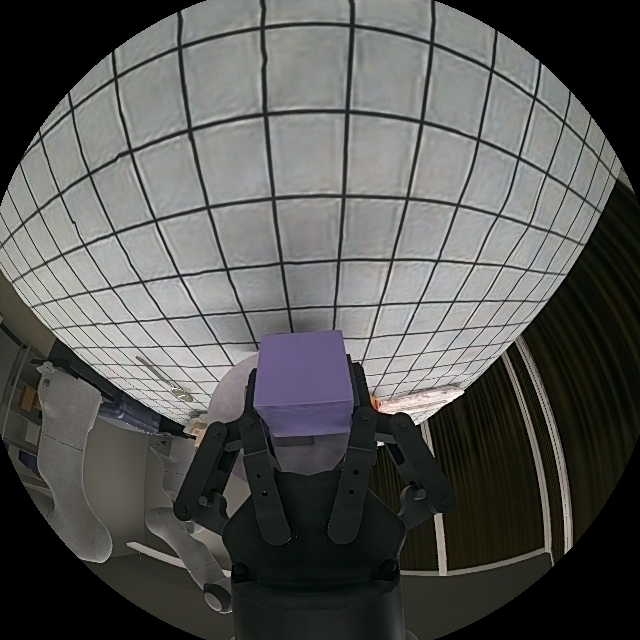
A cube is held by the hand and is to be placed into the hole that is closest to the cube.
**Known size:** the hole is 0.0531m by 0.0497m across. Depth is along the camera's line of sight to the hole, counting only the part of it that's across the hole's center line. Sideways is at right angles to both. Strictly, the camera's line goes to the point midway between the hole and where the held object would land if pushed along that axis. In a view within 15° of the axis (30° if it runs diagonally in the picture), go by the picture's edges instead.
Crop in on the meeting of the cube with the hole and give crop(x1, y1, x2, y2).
crop(180, 300, 460, 580)
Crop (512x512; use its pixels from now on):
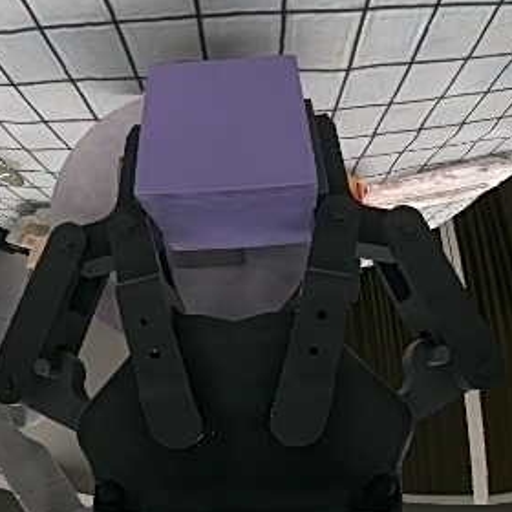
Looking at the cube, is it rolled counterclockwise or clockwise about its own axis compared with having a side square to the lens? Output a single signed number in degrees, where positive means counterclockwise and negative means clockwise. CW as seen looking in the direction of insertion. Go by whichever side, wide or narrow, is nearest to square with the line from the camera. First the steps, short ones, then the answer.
Across its leading end, its midline runs from (173, 194) to (305, 185)
Square to the camera, that would run from (173, 201) to (303, 179)
So it's rolled about 7° clockwise
Final answer: -7
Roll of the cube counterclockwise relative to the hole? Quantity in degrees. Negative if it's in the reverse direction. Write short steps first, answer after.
Across its leading end, its midline runs from (173, 194) to (305, 185)
Matched to the hole, that would run from (173, 195) to (305, 185)
So it's rolled about 0°
Final answer: 0
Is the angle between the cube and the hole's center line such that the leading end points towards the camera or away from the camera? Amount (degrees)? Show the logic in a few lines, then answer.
If it were straight, the cube would be seen about 17° from end-on
It's seen about 26° from end-on
Its rear end leans 26 - 17 = 9° away from the camera, so its leading end points towards the camera
Final answer: Towards, 9°
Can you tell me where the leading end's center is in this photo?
(239, 191)
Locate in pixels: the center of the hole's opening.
(176, 209)
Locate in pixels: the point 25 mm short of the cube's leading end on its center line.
(233, 159)
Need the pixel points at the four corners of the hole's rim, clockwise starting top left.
(118, 156), (237, 151), (245, 265), (113, 267)
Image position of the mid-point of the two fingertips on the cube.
(231, 129)
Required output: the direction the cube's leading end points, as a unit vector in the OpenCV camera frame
[0.05, 0.73, 0.69]
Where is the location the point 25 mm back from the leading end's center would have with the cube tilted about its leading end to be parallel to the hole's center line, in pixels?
(235, 169)
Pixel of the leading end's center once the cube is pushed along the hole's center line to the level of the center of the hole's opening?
(240, 200)
